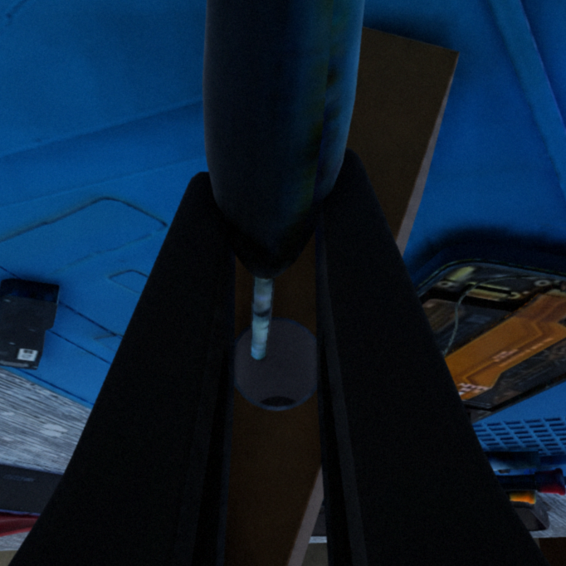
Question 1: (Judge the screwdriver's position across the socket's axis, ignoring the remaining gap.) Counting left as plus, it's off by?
2.4 mm
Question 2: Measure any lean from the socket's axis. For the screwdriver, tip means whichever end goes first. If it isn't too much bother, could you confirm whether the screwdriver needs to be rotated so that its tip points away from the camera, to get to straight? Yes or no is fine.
No
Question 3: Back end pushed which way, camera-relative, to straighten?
Away from the camera.
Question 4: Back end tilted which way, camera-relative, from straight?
Toward the camera.
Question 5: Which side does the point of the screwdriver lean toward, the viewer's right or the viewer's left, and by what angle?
The viewer's left, 3.1°
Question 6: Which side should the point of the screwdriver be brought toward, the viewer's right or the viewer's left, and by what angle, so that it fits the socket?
The viewer's right, 3.1°
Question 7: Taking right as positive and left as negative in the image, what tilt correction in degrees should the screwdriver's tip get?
3.1°
